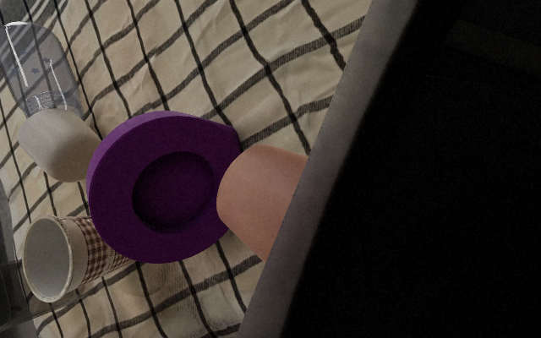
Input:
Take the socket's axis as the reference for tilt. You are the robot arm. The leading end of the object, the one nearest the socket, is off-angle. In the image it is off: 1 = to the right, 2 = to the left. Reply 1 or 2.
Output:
2
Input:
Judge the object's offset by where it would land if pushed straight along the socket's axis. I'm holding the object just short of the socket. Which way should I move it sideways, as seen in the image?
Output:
Left.
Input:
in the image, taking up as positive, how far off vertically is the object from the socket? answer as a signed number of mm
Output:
+12.9 mm
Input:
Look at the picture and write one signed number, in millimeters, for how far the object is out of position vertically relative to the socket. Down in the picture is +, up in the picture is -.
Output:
-12.9 mm
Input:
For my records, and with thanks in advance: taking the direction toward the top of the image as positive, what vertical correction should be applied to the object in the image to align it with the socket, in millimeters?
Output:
-12.9 mm
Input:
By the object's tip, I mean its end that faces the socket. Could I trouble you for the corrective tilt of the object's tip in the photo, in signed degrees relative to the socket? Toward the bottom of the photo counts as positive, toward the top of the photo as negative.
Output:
+9.2°
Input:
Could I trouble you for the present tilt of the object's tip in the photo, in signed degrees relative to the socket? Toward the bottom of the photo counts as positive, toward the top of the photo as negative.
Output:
-9.2°
